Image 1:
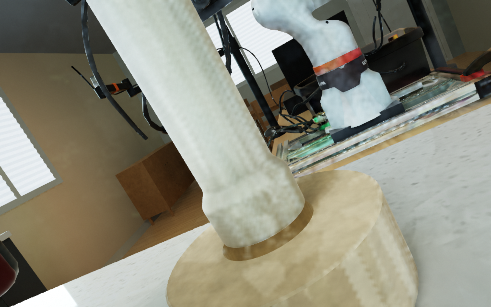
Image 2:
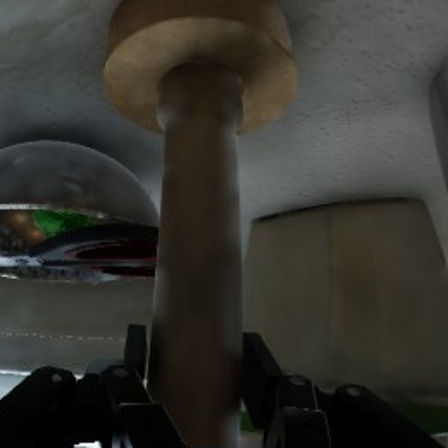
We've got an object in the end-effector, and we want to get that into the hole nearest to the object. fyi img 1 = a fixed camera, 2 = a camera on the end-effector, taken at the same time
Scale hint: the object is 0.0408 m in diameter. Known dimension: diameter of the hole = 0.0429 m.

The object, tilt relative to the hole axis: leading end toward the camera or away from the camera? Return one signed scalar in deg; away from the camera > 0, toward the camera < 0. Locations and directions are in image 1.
-1
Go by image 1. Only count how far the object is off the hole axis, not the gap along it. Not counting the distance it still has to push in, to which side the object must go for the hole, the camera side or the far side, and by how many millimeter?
To the camera side, 2.8 mm.
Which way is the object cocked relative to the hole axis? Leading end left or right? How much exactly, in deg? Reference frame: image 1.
right, 1 degree
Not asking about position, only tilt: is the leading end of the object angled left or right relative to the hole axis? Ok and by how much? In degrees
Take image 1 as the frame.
right, 1 degree
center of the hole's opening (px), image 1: (266, 227)
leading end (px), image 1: (264, 221)
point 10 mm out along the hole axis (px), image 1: (255, 208)
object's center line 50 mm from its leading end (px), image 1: (207, 119)
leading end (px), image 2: (199, 88)
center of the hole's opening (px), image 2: (200, 89)
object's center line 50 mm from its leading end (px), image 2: (200, 176)
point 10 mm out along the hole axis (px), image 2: (201, 104)
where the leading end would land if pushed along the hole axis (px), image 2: (199, 85)
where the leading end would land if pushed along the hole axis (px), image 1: (266, 224)
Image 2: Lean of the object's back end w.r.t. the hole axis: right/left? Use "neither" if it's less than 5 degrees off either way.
neither
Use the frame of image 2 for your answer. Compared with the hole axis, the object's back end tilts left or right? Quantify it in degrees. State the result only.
left, 1 degree
